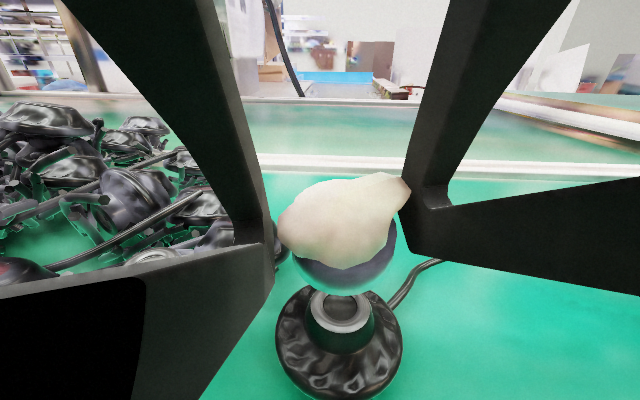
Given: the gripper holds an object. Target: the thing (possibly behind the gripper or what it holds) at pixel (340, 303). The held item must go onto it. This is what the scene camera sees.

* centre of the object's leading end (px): (341, 248)
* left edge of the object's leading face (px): (292, 244)
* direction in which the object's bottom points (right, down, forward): [0.03, 0.74, 0.68]
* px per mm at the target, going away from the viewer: 2.8
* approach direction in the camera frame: [-0.02, 0.87, 0.49]
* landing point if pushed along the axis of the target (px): (336, 308)
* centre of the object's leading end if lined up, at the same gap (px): (345, 243)
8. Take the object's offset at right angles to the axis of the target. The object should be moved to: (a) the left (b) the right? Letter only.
b
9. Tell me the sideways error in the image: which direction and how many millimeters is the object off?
Left, 0.9 mm
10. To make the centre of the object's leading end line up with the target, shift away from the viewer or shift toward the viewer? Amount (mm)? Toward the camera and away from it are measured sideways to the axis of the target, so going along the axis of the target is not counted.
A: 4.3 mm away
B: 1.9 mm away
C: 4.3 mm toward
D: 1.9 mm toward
B
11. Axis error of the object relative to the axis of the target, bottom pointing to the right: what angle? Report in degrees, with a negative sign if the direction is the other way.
+1.3
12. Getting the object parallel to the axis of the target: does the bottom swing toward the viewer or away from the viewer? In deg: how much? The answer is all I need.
13.5° toward
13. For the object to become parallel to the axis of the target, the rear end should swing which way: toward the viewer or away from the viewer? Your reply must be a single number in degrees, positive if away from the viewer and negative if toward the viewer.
+13.5
